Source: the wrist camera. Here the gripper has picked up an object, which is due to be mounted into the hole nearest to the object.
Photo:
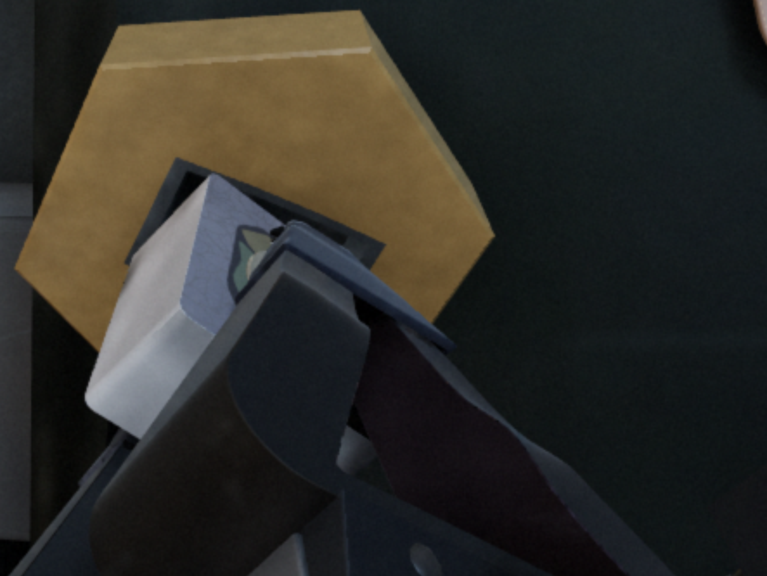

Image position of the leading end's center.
(256, 272)
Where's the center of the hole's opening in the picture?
(255, 253)
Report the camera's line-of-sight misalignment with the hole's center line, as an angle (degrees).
34°
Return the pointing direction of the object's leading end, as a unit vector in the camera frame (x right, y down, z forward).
[0.02, -0.47, 0.88]
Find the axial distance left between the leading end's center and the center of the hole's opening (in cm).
1.7 cm
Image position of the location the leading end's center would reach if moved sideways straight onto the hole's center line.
(254, 307)
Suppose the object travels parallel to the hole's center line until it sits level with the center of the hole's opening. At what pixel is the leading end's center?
(257, 220)
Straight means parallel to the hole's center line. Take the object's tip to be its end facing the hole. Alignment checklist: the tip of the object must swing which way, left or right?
left
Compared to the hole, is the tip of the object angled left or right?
Right.
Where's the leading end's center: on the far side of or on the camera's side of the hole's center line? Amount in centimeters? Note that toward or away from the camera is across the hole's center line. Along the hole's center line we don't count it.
camera's side, 0.8 cm
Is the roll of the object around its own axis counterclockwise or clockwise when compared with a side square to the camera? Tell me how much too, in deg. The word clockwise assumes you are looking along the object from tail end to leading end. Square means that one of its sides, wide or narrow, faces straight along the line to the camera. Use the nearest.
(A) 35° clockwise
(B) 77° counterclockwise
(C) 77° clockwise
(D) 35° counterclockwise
A
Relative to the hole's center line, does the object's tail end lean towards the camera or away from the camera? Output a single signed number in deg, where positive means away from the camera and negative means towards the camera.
0
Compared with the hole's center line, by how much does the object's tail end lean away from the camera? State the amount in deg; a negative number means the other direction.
0
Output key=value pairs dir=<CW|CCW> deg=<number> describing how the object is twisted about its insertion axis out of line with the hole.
dir=CW deg=15
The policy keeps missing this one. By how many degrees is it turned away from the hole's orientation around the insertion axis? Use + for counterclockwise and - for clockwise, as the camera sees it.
-15°
